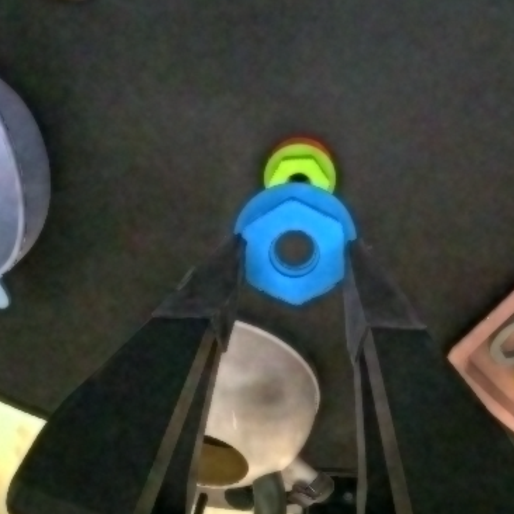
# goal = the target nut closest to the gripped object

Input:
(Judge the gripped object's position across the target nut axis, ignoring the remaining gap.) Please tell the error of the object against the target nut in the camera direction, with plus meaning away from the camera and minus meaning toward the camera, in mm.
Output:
-6.0 mm

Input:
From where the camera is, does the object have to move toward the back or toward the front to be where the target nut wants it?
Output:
back

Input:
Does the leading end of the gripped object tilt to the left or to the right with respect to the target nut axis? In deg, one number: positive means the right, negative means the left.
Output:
-1

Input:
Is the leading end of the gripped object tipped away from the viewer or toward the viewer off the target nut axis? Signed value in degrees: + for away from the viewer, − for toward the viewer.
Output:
11

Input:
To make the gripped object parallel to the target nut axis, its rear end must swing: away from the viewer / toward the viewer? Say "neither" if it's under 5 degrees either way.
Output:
away
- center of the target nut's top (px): (299, 186)
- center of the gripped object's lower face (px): (294, 242)
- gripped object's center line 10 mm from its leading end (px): (294, 251)
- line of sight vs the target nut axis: 17 degrees
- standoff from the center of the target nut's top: 73.8 mm
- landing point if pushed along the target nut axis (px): (301, 173)
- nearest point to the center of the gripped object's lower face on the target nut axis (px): (291, 260)
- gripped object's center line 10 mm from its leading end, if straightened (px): (293, 258)
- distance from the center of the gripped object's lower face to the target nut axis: 6.0 mm
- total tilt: 11 degrees
